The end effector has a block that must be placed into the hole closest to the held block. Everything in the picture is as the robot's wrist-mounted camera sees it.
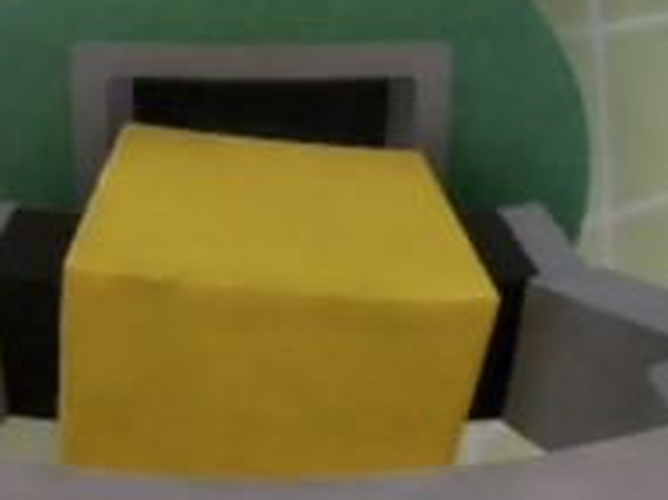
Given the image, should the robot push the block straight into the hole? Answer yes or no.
No. Roll the block 6° counterclockwise, as seen from its rear end. Shift the block 6 mm to the near side. Then slide it straight in.
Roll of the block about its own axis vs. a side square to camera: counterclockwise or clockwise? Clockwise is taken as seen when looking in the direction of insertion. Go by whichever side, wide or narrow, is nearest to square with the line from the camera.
clockwise
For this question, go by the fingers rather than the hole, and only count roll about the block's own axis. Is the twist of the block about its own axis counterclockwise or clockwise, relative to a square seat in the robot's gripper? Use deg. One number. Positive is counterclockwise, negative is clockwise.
-6
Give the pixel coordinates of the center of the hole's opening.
(259, 218)
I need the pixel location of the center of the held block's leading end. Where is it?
(255, 266)
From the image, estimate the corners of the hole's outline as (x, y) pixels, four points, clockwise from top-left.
(104, 74), (418, 75), (400, 332), (116, 331)
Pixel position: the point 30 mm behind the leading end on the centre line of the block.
(252, 428)
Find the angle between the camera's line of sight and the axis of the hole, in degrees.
28°
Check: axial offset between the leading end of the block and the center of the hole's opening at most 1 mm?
yes
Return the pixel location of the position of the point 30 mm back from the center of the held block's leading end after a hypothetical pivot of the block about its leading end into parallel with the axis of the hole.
(253, 430)
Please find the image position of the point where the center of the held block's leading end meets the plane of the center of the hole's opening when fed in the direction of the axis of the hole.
(255, 263)
